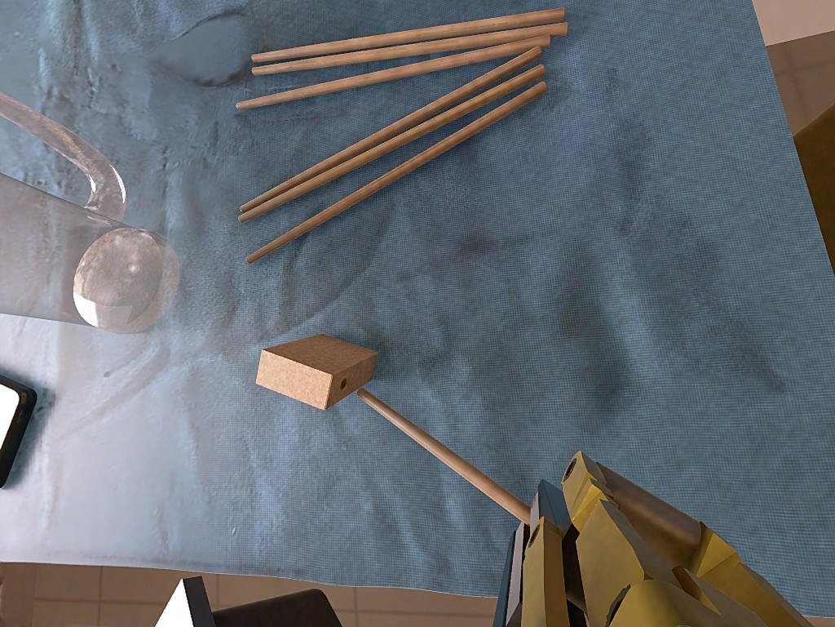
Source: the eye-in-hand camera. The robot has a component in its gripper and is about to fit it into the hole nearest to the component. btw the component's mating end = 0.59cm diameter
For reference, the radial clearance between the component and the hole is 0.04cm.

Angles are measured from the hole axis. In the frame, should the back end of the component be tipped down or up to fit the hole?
up
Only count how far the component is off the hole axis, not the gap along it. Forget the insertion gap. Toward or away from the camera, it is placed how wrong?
Too far away from the camera
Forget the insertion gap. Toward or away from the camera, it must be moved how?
Toward the camera
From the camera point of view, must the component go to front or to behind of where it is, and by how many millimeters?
To front, 8.6 mm
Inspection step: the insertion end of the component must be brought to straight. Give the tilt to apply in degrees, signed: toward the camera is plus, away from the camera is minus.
11°
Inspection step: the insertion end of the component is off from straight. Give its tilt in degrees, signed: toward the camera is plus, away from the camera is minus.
-11°
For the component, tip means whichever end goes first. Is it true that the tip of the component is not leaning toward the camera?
Yes
